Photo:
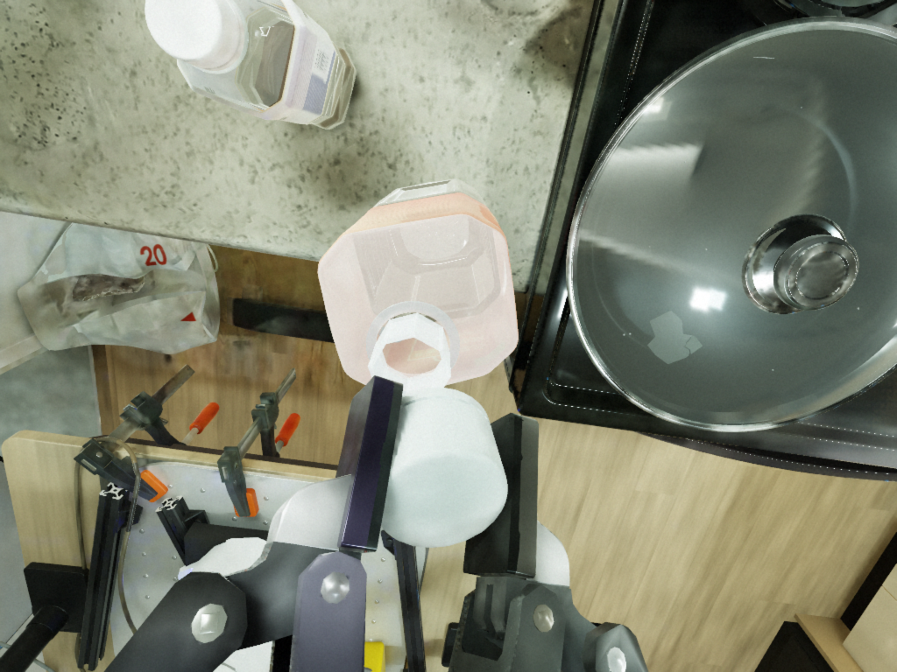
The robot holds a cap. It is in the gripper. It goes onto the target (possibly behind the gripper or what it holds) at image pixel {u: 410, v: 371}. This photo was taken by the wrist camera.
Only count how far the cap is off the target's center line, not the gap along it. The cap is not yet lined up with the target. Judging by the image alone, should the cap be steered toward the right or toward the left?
Toward the left
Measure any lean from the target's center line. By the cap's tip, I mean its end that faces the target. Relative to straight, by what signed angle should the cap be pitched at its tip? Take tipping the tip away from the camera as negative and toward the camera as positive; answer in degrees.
-5°
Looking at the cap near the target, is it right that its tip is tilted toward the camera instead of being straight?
Yes
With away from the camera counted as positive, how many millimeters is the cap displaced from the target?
3 mm
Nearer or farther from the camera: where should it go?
nearer
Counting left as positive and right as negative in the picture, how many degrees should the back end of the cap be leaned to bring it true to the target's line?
9°
